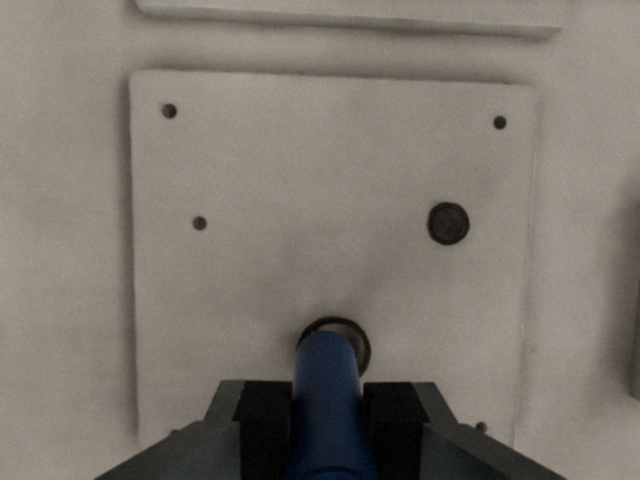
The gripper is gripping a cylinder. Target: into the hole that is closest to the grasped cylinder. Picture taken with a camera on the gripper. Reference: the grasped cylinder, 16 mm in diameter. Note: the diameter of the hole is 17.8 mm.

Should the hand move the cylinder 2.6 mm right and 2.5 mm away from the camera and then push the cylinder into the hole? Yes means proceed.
No. Tilt the cylinder's rear end 5° right and 6° towards the camera, pivoting on its leading end. Then make that move, and slide it straight in.
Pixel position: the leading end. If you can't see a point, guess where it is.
(325, 357)
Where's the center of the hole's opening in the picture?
(333, 353)
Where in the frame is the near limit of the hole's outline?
(325, 324)
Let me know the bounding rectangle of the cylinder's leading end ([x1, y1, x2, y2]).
[295, 329, 354, 384]
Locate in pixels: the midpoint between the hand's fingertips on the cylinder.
(327, 408)
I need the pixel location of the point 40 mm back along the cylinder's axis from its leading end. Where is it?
(330, 469)
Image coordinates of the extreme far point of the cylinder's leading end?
(332, 383)
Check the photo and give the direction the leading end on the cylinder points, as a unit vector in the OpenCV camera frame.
[-0.01, -0.22, 0.98]
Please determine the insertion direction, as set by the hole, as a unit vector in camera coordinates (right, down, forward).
[-0.08, -0.10, 0.99]
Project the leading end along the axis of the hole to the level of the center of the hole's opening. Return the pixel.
(322, 348)
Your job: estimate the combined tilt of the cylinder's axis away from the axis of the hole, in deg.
8°
